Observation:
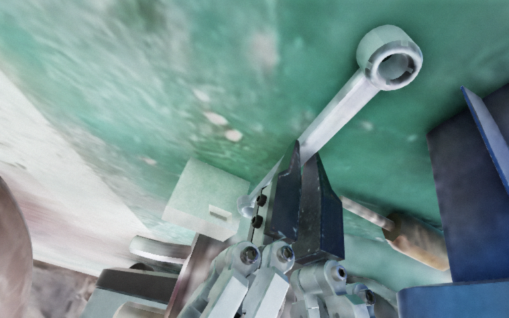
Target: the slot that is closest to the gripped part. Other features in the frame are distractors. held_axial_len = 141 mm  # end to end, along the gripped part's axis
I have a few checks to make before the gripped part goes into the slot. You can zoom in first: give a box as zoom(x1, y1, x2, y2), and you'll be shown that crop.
zoom(180, 190, 280, 290)
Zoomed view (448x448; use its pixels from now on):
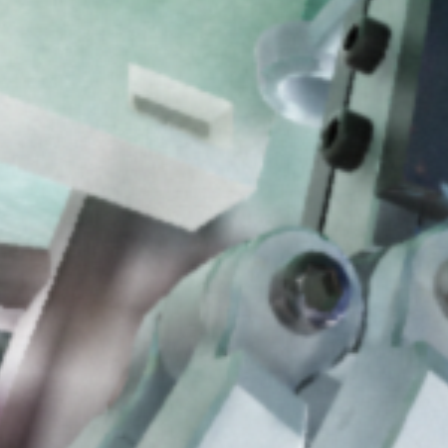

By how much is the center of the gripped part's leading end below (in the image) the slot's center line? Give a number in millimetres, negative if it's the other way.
+1.5

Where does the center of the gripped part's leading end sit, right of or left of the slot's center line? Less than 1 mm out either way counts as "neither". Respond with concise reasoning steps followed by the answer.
Leading end at (289, 104), slot at (179, 107)
Gap along the axis ≈ 13.5 mm
Pushed straight in, it lands at (260, 126)
Its miss has a component of 82.2 px right
Scale that way ≈ 5.56 px/mm
Offset = 82.2 / 5.56 = 14.8 mm
Answer: Right

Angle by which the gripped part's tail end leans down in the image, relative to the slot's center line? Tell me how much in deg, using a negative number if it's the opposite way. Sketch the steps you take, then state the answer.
Leading end at (289, 104)
10 mm back along its center line: (317, 76)
If it were straight, that would be at (313, 85)
The difference has a component of 10.9 px up in the image
At about 6.05 px/mm, that's 10.9 / 6.05 = 1.8 mm
Its tail end leans asin(1.8 / 10) = 10° that way, so its leading end points down in the image
Answer: -10

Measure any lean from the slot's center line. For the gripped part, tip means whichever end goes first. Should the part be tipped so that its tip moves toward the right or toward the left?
Its tip should move toward the right.

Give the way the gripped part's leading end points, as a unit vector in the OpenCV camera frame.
[-0.46, 0.60, 0.65]

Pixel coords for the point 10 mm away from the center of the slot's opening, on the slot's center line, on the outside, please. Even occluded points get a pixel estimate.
(197, 89)
